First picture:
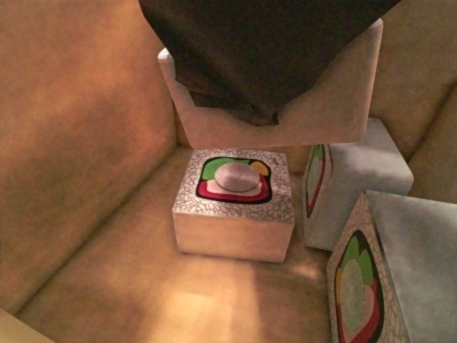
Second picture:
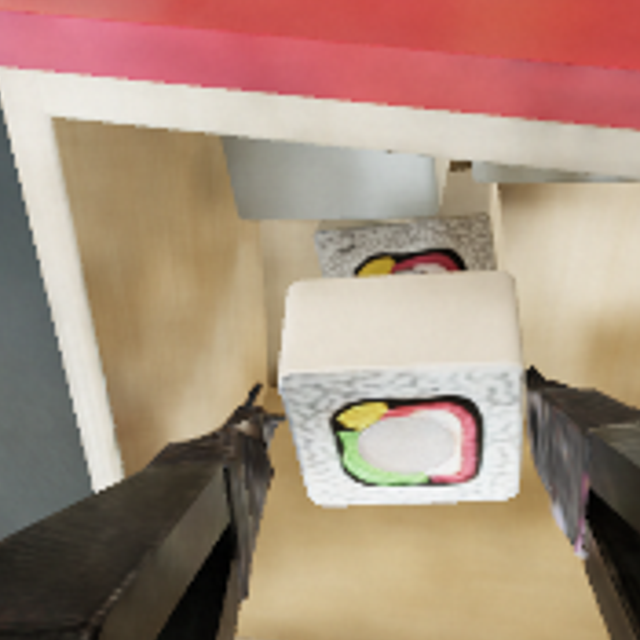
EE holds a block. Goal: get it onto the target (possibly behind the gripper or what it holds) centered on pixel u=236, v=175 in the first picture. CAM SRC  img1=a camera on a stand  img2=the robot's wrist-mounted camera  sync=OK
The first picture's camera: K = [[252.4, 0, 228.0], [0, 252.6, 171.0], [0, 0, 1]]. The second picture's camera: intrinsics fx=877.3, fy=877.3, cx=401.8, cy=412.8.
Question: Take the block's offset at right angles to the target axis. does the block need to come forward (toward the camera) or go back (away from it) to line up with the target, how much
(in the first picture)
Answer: back, 3 mm

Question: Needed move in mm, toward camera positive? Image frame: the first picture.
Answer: -3 mm

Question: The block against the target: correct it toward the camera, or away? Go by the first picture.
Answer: away

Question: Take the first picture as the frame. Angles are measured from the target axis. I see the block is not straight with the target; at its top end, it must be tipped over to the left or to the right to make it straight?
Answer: It must be tipped to the right.

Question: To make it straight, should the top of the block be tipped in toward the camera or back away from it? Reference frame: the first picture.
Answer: It should be tipped 4.9 degrees back away from the camera.

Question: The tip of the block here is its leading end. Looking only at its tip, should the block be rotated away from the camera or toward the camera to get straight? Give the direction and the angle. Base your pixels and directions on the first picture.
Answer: Toward the camera, 4.9°

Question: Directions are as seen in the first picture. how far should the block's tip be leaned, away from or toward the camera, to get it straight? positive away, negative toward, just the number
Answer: -4.9°

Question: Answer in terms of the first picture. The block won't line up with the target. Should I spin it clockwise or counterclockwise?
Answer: Spin it 7.8° counterclockwise.

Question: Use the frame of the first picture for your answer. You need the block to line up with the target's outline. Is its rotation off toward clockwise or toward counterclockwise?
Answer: It's off toward clockwise.

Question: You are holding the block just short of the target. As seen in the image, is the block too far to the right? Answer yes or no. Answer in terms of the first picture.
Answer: Yes

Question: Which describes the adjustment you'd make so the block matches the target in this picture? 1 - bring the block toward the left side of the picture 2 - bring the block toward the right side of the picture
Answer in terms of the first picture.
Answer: 1

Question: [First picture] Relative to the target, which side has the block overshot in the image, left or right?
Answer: Right
